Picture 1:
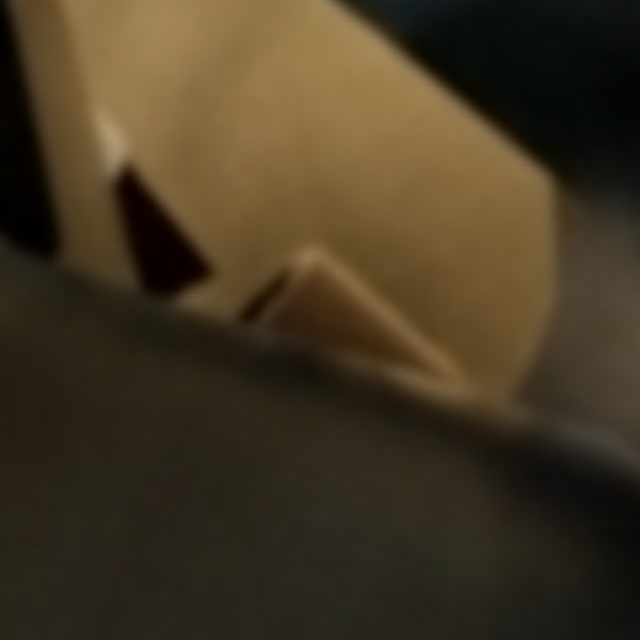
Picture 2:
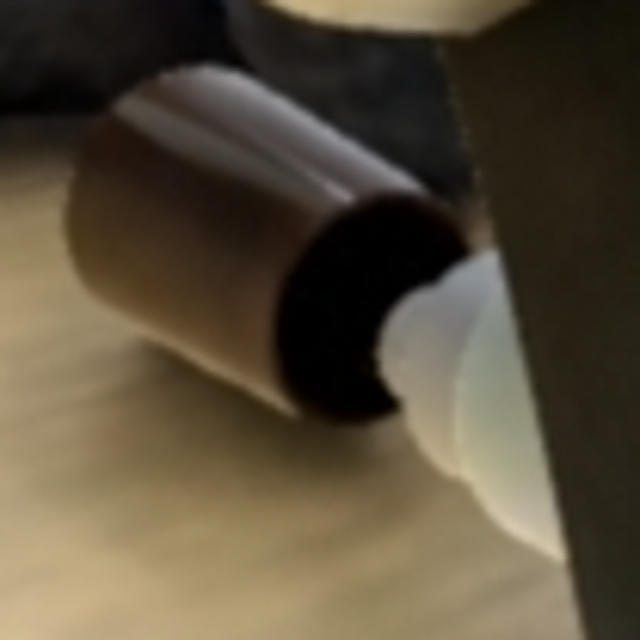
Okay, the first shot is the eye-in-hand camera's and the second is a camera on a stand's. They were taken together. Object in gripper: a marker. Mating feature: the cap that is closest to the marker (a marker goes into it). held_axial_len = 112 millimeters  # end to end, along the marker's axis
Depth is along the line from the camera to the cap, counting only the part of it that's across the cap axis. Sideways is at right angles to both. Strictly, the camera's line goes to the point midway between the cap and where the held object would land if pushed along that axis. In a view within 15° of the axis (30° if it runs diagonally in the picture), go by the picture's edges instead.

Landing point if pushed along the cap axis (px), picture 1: x=223, y=345

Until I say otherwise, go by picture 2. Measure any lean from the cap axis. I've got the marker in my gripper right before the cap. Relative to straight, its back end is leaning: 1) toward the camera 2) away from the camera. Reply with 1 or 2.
1

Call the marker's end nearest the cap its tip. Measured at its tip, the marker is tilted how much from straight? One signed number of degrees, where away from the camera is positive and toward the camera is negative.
+11°
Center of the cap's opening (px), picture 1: x=187, y=383

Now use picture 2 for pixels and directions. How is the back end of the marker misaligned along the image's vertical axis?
Tilted up

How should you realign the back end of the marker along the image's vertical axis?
Tilt it down
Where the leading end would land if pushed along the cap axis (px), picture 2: x=347, y=326
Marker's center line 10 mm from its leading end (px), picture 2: x=461, y=365

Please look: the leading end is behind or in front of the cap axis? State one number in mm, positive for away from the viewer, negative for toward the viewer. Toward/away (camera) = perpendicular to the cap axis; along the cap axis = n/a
-1.4
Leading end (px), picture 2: x=365, y=337
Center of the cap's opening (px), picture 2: x=377, y=312

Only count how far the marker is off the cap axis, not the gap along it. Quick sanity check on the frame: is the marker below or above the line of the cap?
Below

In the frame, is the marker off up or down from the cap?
down
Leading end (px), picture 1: x=190, y=310
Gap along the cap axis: 1.8 mm
